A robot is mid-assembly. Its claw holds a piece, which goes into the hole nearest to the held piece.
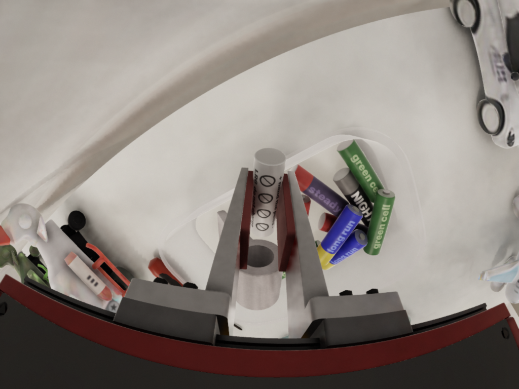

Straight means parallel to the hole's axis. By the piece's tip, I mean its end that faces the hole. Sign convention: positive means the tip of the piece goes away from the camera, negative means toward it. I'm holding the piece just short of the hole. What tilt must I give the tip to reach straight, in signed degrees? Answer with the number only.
-14

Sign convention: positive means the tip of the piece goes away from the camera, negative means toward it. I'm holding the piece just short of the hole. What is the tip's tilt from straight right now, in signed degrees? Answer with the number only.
14

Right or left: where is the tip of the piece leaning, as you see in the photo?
left

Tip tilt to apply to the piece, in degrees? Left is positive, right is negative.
-2°

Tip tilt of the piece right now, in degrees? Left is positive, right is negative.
+2°

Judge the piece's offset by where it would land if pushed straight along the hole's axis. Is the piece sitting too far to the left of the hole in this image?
No

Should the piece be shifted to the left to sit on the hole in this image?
Yes

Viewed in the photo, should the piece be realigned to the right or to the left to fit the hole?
Left

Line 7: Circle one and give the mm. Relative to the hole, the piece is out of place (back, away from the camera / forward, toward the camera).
Back, away from the camera, 4.4 mm

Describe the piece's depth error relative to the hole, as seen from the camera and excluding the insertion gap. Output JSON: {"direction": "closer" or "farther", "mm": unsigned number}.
{"direction": "farther", "mm": 4.4}

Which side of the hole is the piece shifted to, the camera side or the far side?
The far side, 4.4 mm.
